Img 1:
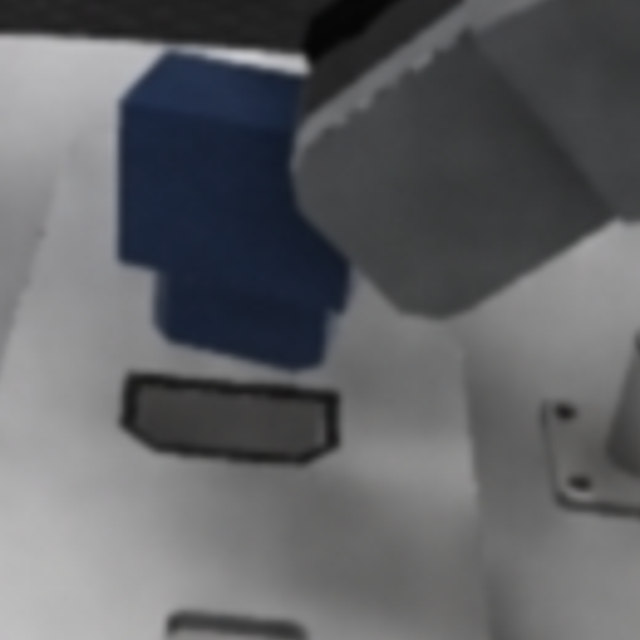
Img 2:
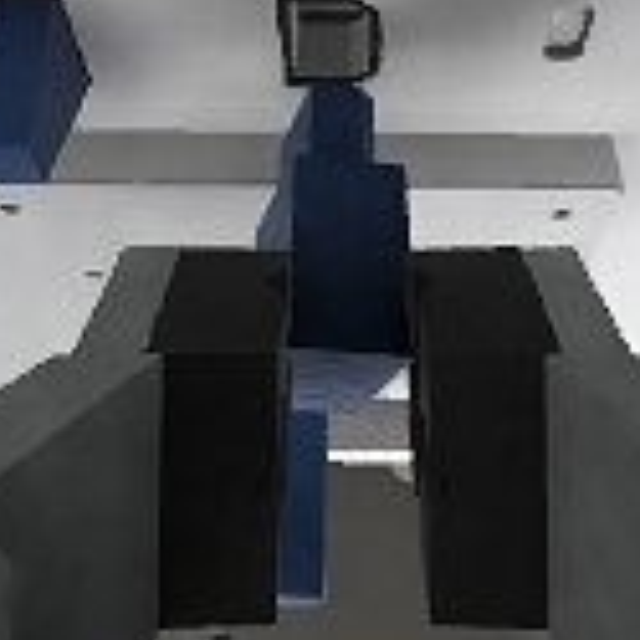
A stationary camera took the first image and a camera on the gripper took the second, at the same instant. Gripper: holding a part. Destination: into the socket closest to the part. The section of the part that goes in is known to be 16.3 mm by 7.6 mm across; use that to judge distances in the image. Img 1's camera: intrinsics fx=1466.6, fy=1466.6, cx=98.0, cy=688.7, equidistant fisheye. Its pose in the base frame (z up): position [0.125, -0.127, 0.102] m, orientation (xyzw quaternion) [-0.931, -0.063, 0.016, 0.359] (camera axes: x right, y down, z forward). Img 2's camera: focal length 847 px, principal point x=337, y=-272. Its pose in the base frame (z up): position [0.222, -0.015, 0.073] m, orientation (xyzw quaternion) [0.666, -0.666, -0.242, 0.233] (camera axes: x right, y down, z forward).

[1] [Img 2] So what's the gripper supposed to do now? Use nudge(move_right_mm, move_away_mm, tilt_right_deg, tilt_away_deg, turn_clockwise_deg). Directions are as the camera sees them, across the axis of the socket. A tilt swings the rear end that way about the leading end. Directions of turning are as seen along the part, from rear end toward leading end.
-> nudge(0.3, 0.3, -1, -1, -15)

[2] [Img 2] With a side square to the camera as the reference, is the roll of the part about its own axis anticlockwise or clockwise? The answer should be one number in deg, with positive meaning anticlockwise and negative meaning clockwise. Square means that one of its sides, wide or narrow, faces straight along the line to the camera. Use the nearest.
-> -14

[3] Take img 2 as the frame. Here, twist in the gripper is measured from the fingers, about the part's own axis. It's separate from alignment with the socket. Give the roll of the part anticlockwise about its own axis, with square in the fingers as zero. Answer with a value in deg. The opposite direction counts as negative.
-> -14

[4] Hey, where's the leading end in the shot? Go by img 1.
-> x=242, y=335

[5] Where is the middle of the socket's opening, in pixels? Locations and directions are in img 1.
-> x=231, y=418

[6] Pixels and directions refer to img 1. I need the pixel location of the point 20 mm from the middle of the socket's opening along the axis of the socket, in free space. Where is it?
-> x=247, y=241

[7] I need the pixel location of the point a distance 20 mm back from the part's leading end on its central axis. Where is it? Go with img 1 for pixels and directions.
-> x=256, y=144

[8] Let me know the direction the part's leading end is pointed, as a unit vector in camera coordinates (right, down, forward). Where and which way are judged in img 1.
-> [0.00, 0.66, 0.75]

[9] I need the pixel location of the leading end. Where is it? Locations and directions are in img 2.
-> x=327, y=119

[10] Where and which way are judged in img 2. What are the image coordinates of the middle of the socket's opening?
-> x=331, y=44

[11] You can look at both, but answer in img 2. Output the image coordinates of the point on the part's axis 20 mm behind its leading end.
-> x=325, y=323

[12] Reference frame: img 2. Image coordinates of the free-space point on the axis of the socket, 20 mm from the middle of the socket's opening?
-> x=327, y=217

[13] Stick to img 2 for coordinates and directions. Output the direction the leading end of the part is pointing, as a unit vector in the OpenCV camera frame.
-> [0.00, -0.64, 0.77]

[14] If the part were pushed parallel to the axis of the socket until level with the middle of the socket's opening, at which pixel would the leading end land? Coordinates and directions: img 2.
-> x=328, y=42

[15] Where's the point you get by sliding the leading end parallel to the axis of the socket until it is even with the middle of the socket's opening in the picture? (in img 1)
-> x=234, y=417

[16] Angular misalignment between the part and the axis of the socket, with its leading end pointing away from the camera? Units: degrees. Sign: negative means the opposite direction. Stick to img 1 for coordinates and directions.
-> 1
